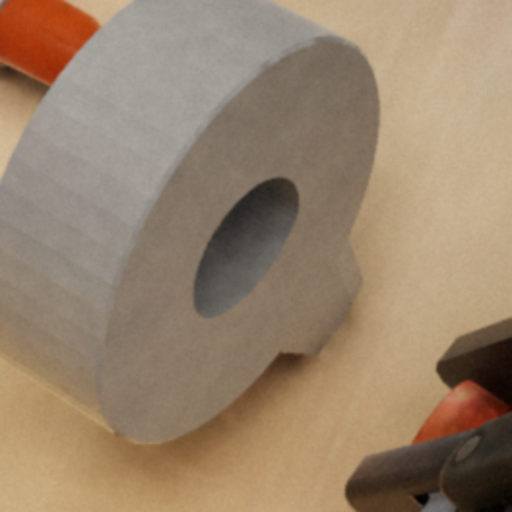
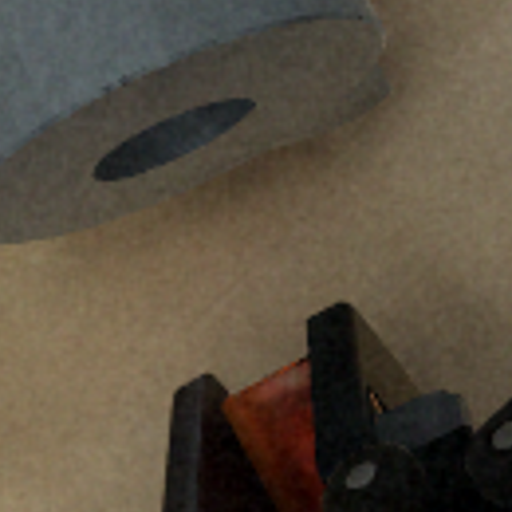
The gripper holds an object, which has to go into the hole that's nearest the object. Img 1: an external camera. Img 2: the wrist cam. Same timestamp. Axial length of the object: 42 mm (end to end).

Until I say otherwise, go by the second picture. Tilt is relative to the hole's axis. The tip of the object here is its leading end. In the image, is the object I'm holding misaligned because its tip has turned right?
No

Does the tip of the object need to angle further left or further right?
Further right

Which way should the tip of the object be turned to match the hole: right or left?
Right

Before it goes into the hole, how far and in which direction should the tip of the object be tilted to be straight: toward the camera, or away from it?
7.1° away from the camera

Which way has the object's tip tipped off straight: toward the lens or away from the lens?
Toward the lens, by 7.1°.

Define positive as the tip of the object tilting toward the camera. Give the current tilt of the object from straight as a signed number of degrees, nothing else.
7.1

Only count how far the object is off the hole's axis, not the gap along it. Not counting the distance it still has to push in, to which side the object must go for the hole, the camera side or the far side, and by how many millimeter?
To the camera side, 14.1 mm.

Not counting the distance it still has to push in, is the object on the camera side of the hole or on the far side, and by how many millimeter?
On the far side, 14.1 mm.
